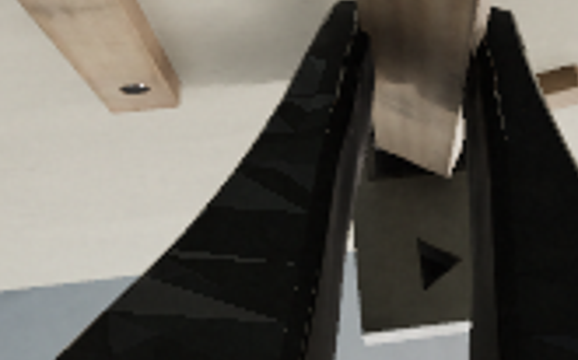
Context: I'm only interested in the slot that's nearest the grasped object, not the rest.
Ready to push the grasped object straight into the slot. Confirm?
No. Turn the grasped object 31 deg counterclockwise, as seen from its back end. Then slide it straight in.

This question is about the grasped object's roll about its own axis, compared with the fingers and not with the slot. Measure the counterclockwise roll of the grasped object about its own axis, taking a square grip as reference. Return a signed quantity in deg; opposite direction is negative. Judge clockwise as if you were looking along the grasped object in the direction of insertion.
-21
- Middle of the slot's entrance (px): [419, 147]
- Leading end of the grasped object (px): [418, 147]
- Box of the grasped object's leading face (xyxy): [375, 116, 460, 178]
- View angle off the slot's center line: 14 deg

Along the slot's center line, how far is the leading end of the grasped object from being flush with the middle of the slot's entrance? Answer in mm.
Hard to tell from nearly end-on: about 0 to 4 mm. A side view would help.
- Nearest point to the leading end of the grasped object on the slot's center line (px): [419, 146]
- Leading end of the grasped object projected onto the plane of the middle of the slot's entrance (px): [417, 148]
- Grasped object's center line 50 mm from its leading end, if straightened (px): [425, 73]
